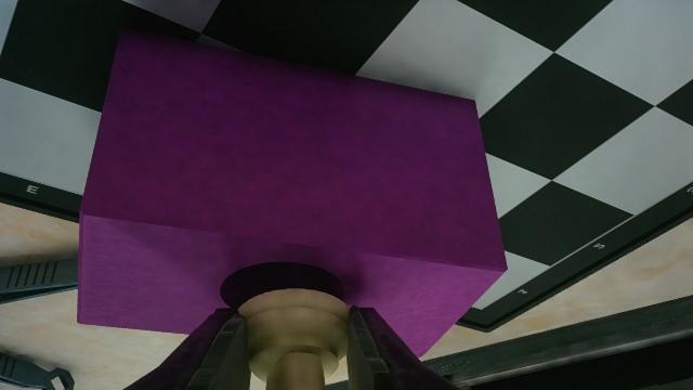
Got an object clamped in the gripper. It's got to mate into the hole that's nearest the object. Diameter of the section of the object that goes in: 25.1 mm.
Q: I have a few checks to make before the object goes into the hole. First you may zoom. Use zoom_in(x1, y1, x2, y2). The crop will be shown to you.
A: zoom_in(140, 100, 430, 390)
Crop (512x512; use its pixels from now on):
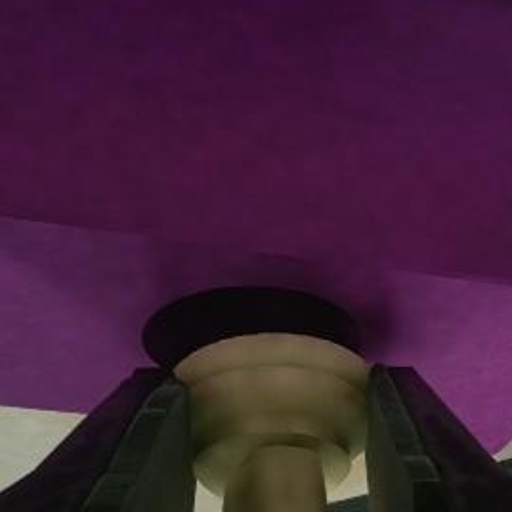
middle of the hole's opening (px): x=252, y=341
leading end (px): x=272, y=385
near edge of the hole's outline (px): x=252, y=285
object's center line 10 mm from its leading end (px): x=272, y=463
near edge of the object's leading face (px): x=273, y=330
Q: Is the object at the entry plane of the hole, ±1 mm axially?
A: no
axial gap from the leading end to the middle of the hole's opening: 5.0 mm
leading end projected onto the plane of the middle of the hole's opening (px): x=272, y=348
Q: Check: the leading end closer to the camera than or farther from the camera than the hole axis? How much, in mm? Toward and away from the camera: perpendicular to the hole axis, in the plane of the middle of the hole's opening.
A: farther, 1.6 mm
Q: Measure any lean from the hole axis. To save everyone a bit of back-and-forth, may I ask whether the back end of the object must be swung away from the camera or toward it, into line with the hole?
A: Away
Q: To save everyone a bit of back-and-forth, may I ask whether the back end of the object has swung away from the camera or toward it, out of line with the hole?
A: Toward
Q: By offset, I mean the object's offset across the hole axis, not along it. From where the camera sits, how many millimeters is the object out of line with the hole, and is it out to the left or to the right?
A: 2.4 mm, to the right
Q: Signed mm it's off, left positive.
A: -2.4 mm
